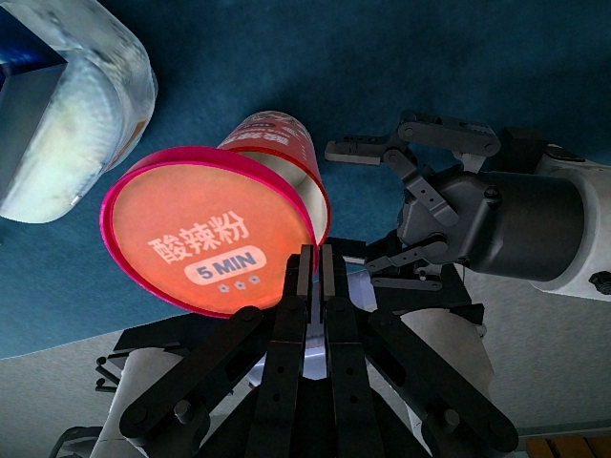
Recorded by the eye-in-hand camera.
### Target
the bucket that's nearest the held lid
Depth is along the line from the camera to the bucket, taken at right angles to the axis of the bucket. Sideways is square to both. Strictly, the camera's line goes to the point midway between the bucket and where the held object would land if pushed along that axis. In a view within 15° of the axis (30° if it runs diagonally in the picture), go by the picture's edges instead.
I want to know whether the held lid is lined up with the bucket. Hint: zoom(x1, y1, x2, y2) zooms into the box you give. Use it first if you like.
zoom(30, 30, 370, 370)
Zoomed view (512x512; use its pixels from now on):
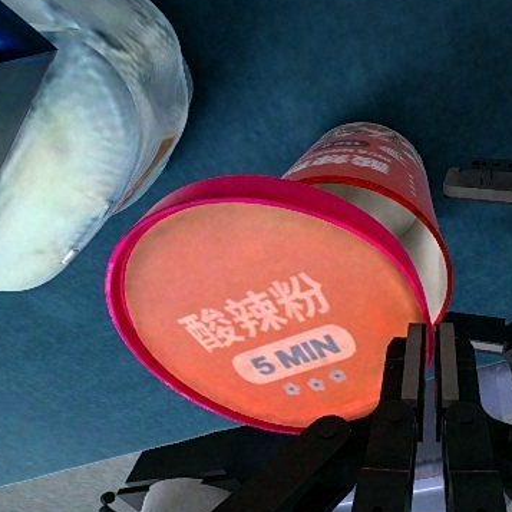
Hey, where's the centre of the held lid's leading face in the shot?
(284, 318)
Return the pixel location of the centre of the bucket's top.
(340, 286)
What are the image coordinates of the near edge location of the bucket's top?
(374, 186)
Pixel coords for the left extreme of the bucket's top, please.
(223, 251)
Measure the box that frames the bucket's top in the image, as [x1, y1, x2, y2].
[226, 179, 452, 364]
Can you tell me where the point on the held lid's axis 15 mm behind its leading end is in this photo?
(274, 344)
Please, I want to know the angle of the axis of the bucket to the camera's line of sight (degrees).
39°
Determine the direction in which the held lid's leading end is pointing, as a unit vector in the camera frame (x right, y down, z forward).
[0.02, -0.62, 0.79]
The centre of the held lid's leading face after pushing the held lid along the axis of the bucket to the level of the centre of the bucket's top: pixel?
(304, 262)
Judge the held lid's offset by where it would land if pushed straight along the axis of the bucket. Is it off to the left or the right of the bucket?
left
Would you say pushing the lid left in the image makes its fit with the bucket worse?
Yes
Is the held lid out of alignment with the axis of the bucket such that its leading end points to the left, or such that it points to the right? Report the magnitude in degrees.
0°
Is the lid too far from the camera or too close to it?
Too close to the camera, by 7.9 mm.
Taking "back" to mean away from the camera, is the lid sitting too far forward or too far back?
too far forward
